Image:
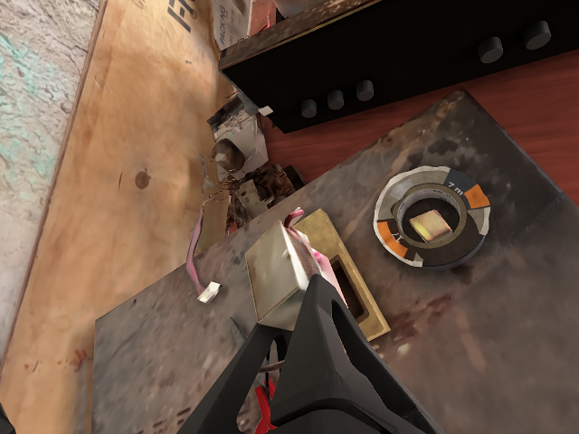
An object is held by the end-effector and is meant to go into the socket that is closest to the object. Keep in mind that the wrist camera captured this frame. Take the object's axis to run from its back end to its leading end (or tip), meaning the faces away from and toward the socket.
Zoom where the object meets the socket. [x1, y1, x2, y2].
[230, 230, 410, 410]
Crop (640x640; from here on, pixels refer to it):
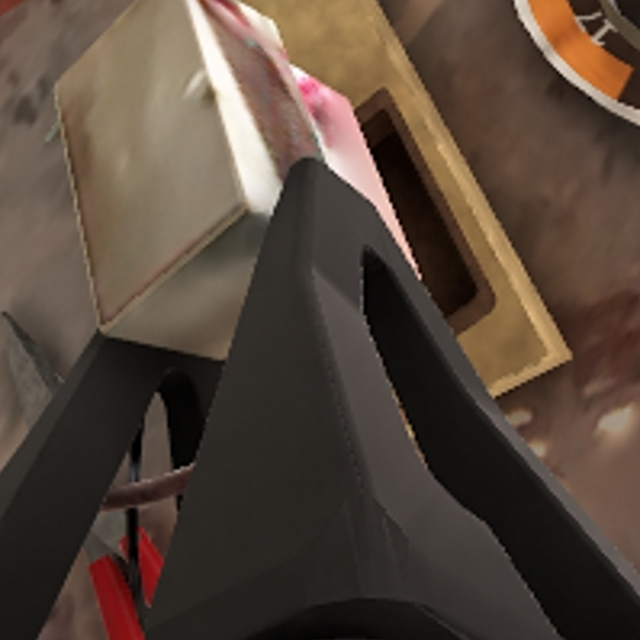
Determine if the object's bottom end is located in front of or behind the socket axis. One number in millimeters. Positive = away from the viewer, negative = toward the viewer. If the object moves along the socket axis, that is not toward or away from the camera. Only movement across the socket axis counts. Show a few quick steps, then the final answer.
Leading end at (337, 223), socket at (379, 233)
Gap along the axis ≈ 18.7 mm
Pushed straight in, it lands at (377, 234)
Its miss has a component of 2.0 px away from the viewer
Scale that way ≈ 5.35 px/mm
Offset = 2.0 / 5.35 = 0.4 mm
Answer: 0.4
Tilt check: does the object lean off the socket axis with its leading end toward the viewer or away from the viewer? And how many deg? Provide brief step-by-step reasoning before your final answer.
If it were straight, the object would be seen about 23° from end-on
It's seen about 36° from end-on
Its back end leans 36 - 23 = 13° away from the viewer, so its leading end points toward the viewer
Answer: Toward, 13°
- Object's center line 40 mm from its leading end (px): (174, 166)
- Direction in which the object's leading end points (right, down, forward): [0.64, 0.37, 0.67]
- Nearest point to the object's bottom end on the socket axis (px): (339, 222)
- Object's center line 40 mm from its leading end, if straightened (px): (222, 190)
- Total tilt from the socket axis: 13°
